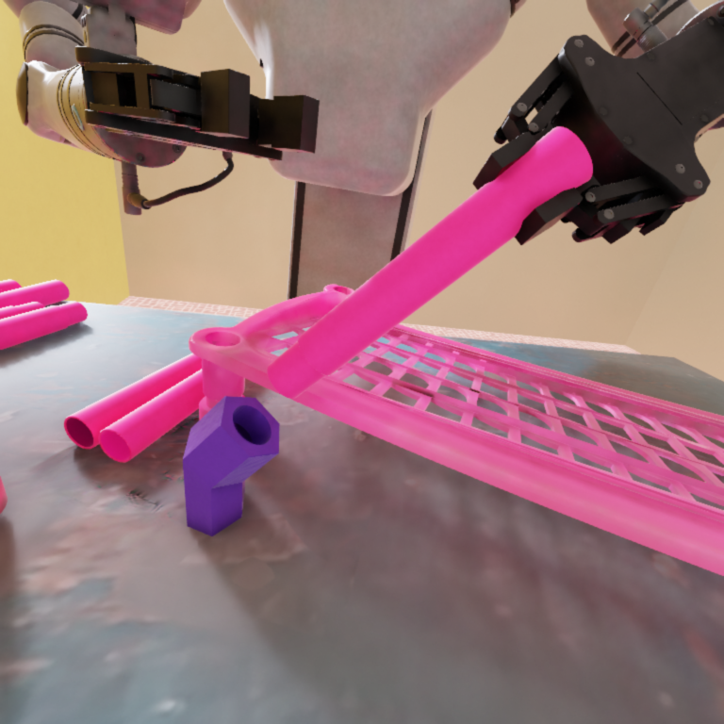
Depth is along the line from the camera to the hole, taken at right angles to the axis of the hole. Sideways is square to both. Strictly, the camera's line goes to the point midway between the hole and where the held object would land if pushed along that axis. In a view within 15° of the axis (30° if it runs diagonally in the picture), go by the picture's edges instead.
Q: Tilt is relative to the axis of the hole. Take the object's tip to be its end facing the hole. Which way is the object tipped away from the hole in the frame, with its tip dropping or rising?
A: rising

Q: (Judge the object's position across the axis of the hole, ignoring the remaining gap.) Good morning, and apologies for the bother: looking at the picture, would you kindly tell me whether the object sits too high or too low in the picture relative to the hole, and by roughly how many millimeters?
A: Too high, by 6.7 mm

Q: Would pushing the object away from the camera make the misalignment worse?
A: Yes

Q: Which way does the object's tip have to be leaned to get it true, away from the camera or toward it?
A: Away
